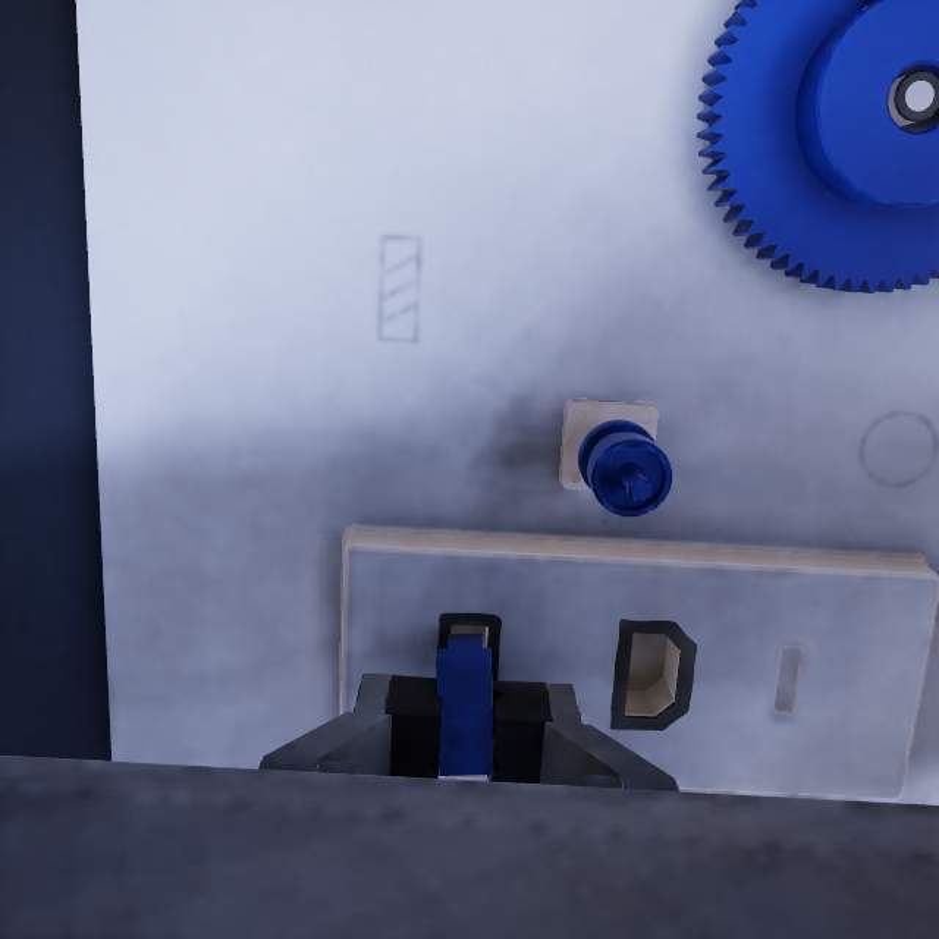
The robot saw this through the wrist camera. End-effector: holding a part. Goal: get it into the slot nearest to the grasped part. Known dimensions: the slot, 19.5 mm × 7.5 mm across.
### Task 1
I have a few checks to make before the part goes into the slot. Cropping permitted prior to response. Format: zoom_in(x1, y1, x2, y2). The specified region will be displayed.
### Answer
zoom_in(360, 570, 580, 790)
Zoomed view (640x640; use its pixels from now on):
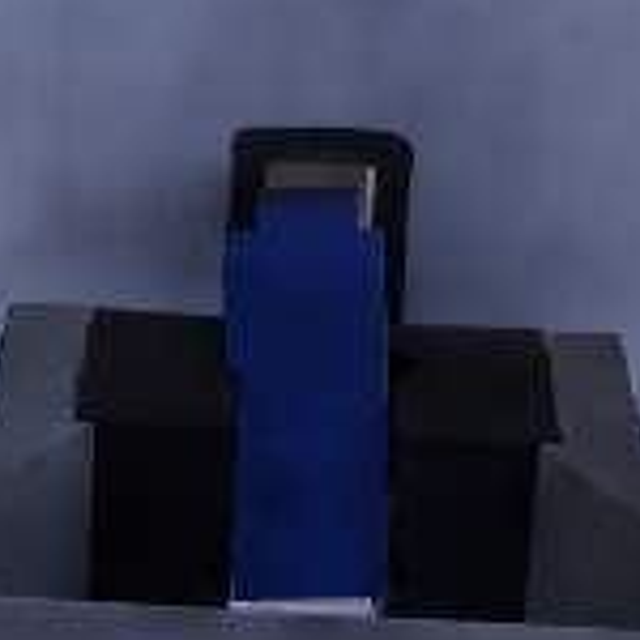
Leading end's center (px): (311, 313)
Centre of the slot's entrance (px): (314, 294)
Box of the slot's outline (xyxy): [253, 160, 376, 425]
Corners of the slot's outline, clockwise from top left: (265, 160), (376, 165), (360, 425), (253, 420)
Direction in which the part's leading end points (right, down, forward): [0.00, -0.25, 0.97]
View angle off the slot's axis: 26°
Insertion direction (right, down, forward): [0.00, -0.24, 0.97]
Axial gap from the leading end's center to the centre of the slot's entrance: 4.3 mm
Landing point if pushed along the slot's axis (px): (311, 285)
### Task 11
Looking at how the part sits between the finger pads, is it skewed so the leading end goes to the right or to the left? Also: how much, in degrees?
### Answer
0°
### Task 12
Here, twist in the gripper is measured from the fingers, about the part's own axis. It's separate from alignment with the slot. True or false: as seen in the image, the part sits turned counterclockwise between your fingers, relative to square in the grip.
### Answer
True
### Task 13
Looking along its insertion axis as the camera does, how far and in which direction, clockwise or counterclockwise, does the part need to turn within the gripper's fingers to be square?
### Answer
It needs to turn 5° clockwise in the fingers.
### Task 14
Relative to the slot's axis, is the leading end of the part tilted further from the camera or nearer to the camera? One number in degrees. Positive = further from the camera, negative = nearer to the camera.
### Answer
-1
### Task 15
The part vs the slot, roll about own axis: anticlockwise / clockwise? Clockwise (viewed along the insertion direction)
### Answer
Anticlockwise
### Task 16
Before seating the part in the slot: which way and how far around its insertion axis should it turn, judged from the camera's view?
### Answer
clockwise 5°
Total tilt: 1°
